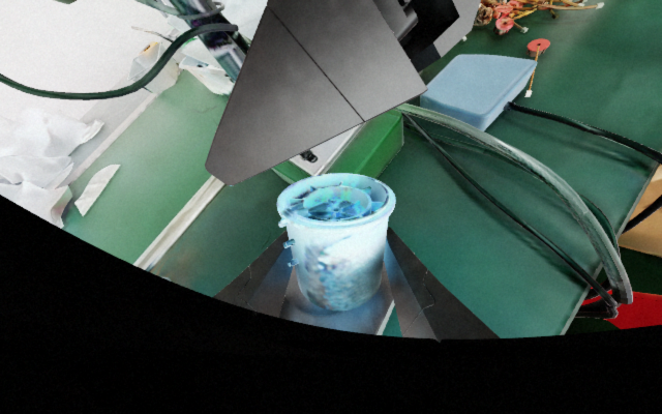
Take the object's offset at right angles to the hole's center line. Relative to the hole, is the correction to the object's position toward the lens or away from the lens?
Away from the lens
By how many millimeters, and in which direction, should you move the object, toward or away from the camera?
4.8 mm away from the camera
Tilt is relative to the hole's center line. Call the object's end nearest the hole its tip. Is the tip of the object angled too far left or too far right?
Too far right
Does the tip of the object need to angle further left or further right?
Further left
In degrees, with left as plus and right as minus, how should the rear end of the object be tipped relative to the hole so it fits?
-1.6°
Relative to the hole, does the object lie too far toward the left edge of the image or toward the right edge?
It lies too far toward the right edge.
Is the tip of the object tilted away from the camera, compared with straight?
No
